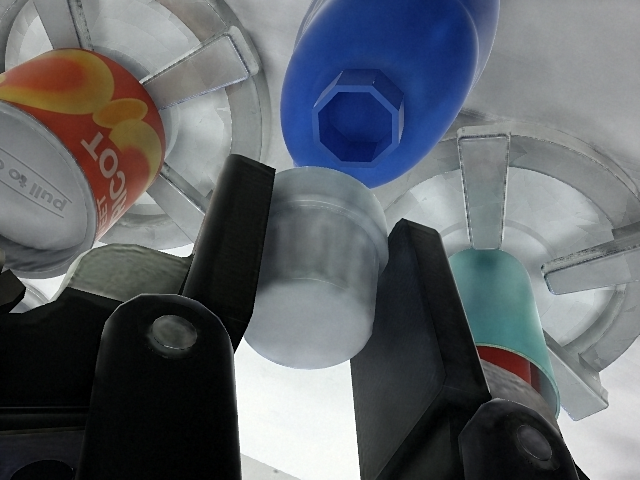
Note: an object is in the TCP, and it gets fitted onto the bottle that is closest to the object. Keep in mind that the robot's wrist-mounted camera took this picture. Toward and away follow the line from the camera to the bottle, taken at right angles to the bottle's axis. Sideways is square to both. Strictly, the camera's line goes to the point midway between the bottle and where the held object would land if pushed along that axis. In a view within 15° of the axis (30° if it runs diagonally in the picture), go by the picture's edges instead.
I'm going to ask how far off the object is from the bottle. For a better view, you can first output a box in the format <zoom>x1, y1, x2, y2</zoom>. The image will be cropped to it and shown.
<zoom>130, 20, 480, 370</zoom>
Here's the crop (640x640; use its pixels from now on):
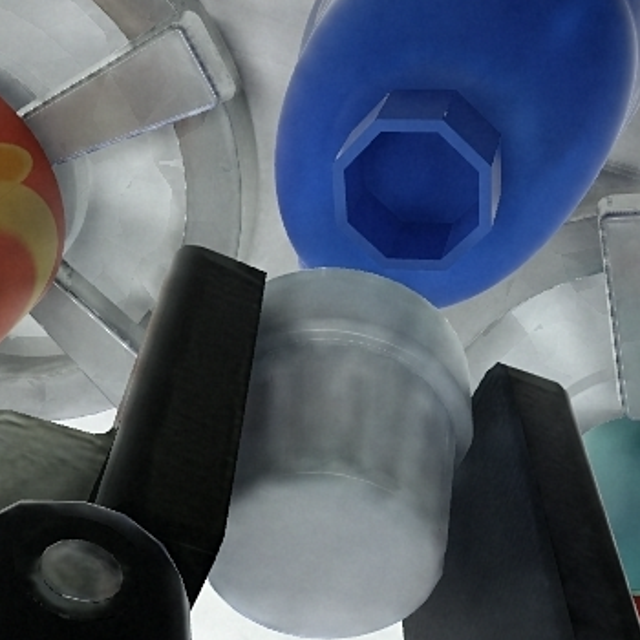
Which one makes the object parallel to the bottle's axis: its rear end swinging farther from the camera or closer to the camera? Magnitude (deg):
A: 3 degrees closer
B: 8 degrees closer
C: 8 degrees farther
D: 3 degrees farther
A
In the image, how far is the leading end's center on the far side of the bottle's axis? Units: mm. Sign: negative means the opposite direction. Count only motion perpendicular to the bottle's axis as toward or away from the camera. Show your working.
Leading end at [334, 379], bottle at [410, 196]
Gap along the axis ≈ 35.7 mm
Pushed straight on, it lands at [400, 228]
Its miss has a component of 33.0 px farther from the camera
Scale that way ≈ 8.01 px/mm
Offset = 33.0 / 8.01 = 4.1 mm
Final answer: +4.1
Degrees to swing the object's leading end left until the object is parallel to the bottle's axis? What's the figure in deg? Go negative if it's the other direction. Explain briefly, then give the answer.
Leading end at [334, 379]
20 mm back along its center line: [323, 531]
If it were straight, that would be at [279, 505]
The difference has a component of 50.9 px right
At about 12.74 px/mm, that's 50.9 / 12.74 = 4.0 mm
Its rear end leans asin(4.0 / 20) = 12° that way, so its leading end points left
Final answer: -12
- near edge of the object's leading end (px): [383, 272]
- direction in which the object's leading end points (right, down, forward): [0.04, -0.61, 0.79]
